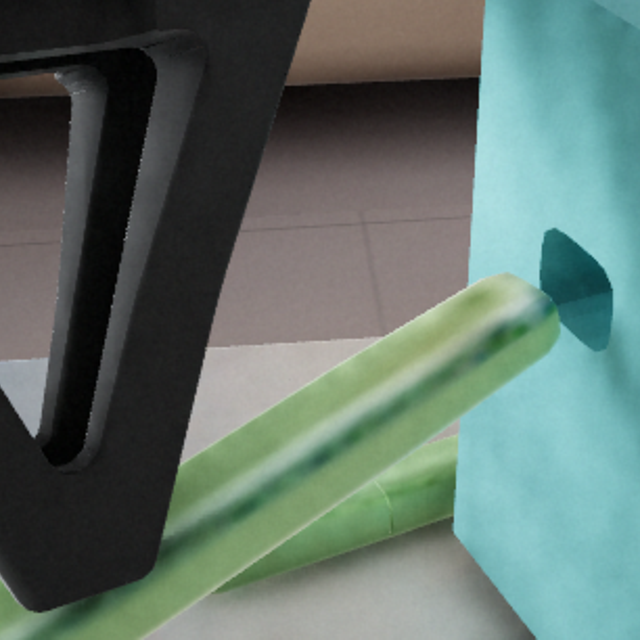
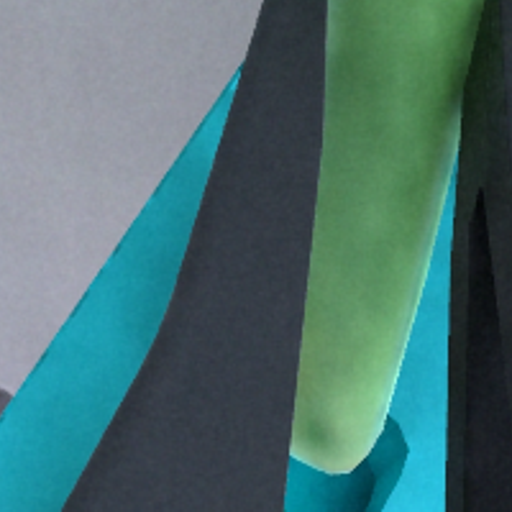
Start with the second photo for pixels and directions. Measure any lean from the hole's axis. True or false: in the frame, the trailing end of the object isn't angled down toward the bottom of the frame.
True
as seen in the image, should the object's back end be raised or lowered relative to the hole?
it should be lowered.
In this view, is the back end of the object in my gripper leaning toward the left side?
Yes
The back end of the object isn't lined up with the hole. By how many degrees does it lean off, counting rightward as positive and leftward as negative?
-4.2°
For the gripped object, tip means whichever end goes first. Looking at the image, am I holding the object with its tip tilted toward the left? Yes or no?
No
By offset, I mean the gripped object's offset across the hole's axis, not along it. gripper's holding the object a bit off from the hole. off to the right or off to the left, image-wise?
to the left
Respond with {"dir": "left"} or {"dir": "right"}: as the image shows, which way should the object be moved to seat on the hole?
{"dir": "right"}
